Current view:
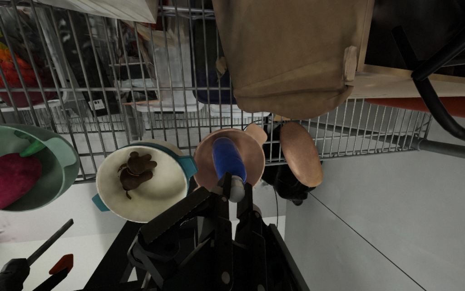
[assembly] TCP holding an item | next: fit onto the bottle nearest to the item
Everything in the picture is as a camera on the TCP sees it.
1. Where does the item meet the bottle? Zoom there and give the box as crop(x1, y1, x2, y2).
crop(170, 140, 270, 240)
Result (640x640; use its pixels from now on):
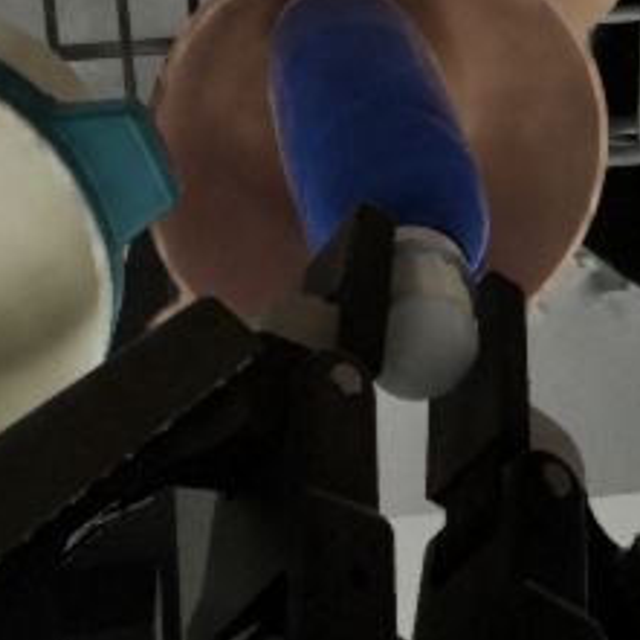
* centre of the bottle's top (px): (421, 269)
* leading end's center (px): (406, 286)
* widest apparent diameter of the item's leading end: 130 px
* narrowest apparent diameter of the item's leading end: 119 px
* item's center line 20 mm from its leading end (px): (420, 336)
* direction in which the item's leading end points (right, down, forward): [-0.11, -0.17, 0.98]
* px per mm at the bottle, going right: 5.2
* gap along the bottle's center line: 4.5 mm
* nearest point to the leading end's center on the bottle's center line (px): (426, 280)
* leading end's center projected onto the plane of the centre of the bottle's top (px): (402, 275)
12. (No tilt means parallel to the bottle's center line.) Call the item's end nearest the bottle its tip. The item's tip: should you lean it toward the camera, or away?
toward
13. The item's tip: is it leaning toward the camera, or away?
away
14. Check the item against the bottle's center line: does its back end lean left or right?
left
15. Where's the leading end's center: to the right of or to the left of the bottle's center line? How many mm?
left, 3.9 mm
